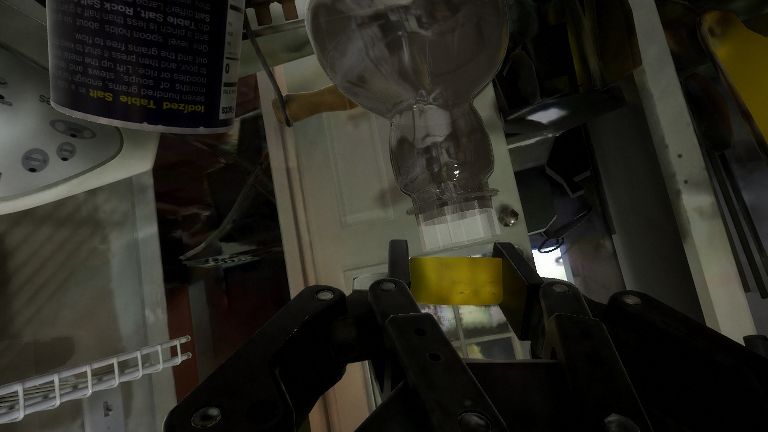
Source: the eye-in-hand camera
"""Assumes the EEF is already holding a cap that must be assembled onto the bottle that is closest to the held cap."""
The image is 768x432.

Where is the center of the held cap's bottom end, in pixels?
(454, 258)
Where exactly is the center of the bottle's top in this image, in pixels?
(460, 243)
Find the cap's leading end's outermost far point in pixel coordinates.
(455, 259)
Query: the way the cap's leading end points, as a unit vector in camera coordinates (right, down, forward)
[0.01, -0.99, 0.13]
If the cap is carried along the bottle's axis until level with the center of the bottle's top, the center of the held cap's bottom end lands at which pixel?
(452, 246)
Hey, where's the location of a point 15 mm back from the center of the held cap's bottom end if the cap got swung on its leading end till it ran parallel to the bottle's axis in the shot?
(463, 298)
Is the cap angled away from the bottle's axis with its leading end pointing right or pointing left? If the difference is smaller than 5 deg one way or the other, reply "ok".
right
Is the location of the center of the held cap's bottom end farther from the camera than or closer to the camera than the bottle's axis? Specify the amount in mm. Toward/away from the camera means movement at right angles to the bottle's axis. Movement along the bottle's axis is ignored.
Hard to tell from this view: somewhere between 7.0 mm closer and 21.0 mm farther. A closer look or another angle would help.
